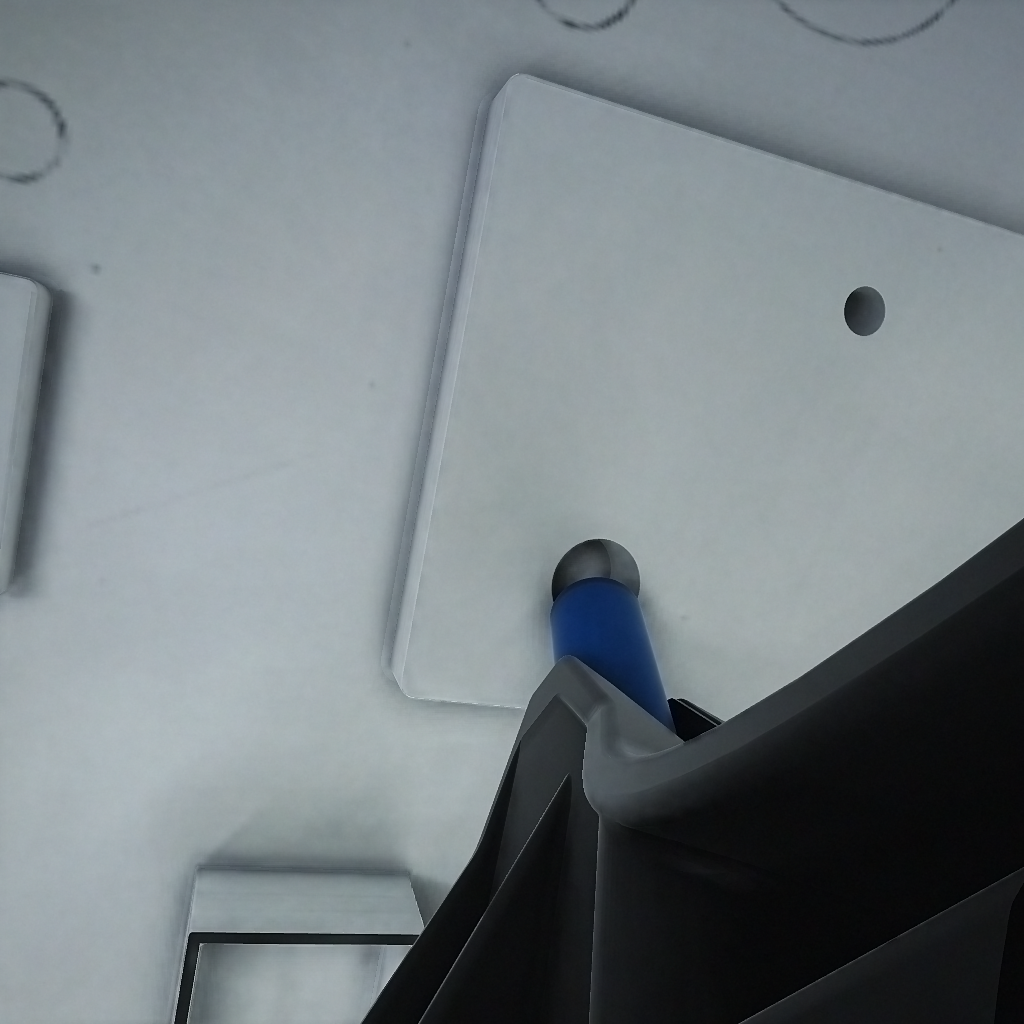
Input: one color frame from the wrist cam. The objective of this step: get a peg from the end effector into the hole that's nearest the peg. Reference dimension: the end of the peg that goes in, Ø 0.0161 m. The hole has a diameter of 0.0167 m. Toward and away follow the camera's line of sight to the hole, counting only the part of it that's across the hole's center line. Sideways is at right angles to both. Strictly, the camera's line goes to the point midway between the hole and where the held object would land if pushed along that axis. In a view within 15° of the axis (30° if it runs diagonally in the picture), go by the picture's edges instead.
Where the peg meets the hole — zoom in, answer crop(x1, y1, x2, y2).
crop(490, 520, 710, 740)
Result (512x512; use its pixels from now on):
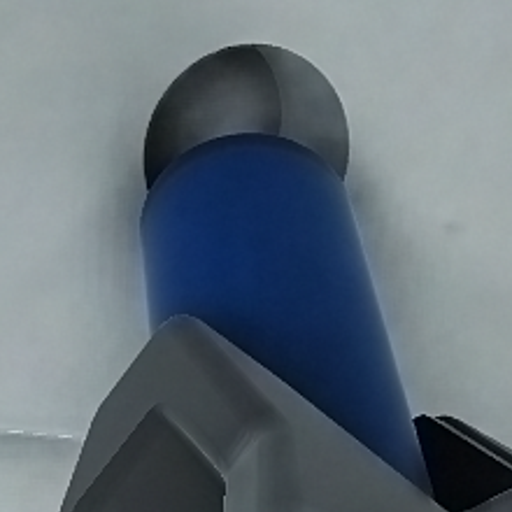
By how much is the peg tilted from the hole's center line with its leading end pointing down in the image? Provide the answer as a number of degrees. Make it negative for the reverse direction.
-22
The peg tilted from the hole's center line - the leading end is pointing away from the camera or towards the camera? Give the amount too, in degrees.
away, 5°
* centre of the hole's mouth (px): (248, 152)
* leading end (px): (246, 224)
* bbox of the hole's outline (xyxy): [145, 45, 348, 259]
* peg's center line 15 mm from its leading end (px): (266, 336)
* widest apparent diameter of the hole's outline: 218 px
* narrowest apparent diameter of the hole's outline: 199 px
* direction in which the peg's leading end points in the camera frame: [0.00, -0.40, 0.92]
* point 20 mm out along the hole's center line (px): (358, 212)
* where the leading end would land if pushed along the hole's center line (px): (224, 211)
